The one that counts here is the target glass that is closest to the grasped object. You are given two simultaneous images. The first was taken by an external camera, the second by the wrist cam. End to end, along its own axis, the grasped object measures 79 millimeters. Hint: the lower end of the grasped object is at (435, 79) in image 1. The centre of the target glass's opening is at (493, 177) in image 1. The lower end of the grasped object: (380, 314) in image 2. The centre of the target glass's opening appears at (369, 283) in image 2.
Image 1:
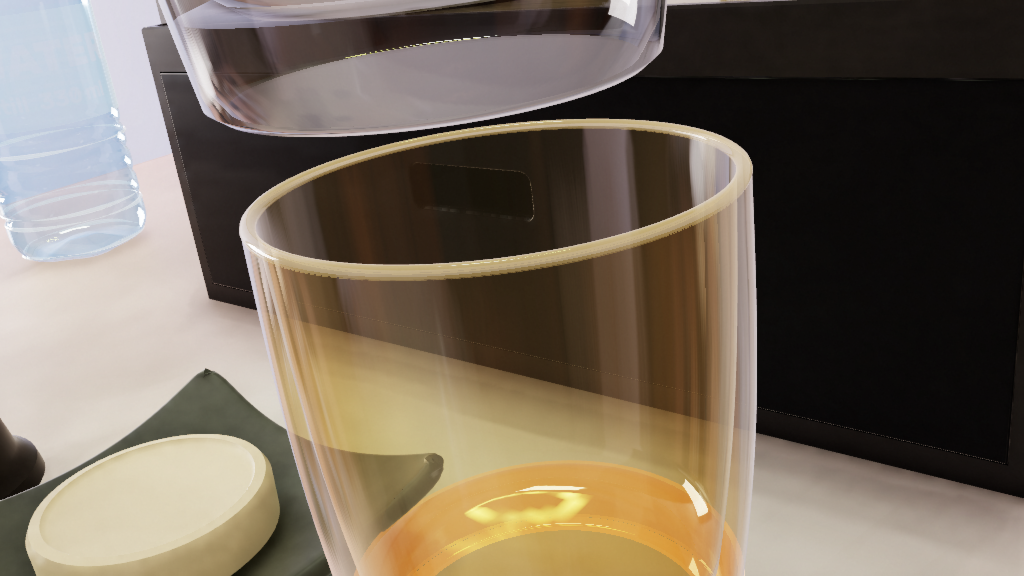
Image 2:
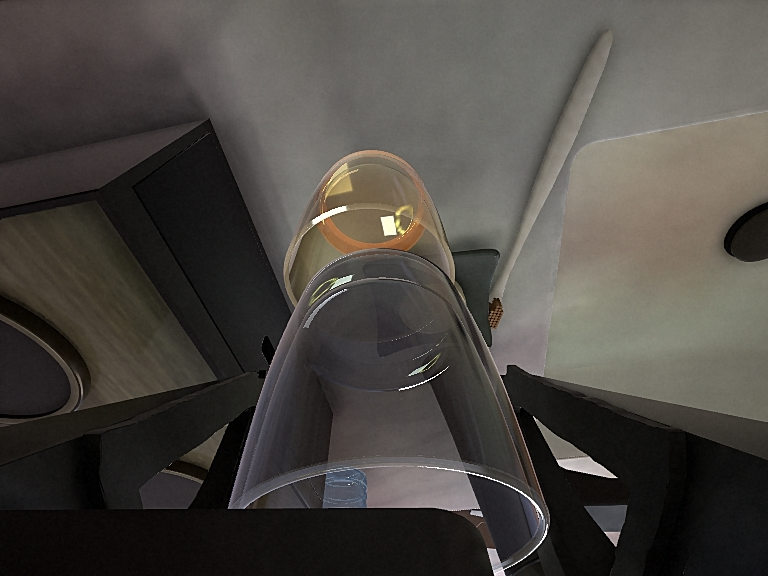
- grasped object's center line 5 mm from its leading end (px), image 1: (430, 42)
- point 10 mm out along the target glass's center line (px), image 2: (369, 298)
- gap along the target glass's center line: 14.6 mm
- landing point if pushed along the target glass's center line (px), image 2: (380, 291)
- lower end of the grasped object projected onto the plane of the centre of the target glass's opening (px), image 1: (450, 182)

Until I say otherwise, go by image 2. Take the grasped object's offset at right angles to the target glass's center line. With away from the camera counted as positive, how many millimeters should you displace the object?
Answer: -4.3 mm

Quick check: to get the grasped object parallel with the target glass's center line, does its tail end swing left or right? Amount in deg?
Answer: left, 1°

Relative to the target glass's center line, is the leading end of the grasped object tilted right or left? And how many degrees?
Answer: left, 1°

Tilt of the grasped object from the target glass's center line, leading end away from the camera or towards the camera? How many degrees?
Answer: away, 1°

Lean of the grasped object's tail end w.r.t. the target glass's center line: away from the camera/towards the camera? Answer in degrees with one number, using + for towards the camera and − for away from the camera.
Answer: 1
